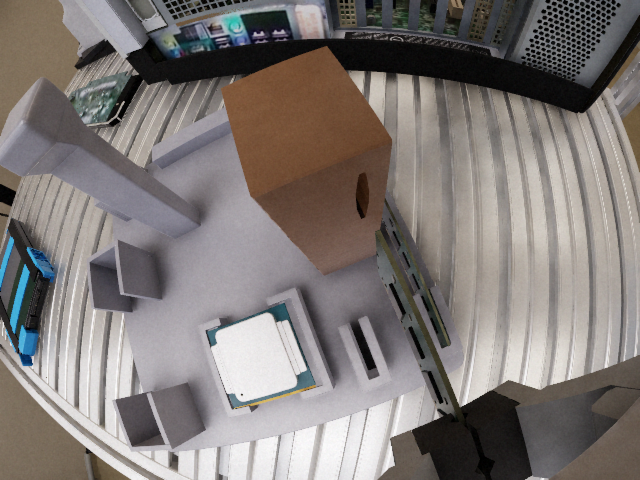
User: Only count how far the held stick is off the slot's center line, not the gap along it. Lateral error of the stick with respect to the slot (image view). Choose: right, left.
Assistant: Left

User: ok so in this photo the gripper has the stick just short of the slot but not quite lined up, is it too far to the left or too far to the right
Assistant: too far to the left

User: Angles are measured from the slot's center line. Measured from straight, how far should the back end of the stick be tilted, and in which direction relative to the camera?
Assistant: 9°, away from the camera

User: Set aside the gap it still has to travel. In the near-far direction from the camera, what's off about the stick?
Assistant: It's too far from the camera.

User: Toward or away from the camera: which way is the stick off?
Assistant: Away from the camera

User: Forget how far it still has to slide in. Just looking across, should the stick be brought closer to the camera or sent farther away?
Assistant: closer
